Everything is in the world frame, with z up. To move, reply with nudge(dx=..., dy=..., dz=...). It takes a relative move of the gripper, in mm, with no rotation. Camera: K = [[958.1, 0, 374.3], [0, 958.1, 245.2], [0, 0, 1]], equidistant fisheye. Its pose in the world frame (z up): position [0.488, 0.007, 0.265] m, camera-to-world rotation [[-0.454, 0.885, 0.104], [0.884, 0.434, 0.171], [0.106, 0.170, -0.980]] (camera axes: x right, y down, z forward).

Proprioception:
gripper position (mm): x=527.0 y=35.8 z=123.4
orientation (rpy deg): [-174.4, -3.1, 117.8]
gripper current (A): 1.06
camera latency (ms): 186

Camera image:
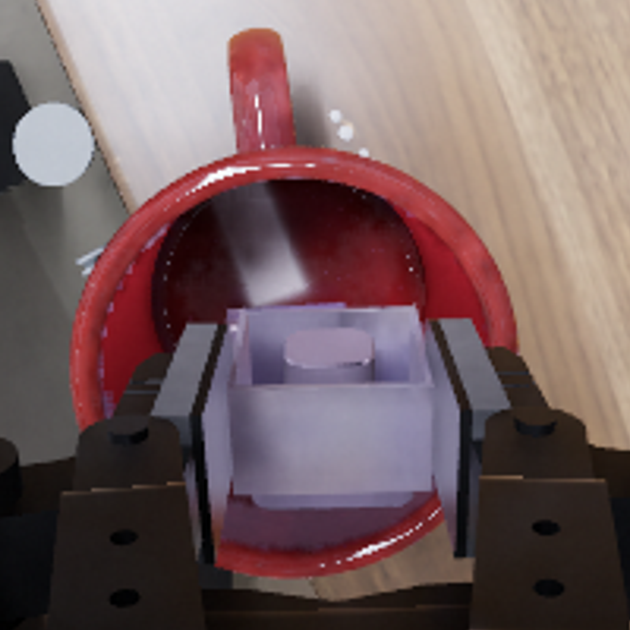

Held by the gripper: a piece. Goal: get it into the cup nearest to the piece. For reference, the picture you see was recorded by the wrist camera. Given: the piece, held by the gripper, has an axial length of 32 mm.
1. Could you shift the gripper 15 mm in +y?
nudge(dx=0.0, dy=15.0, dz=0.0)
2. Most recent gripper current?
1.06 A
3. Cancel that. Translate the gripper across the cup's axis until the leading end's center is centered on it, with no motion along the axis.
nudge(dx=10.7, dy=-1.1, dz=0.0)
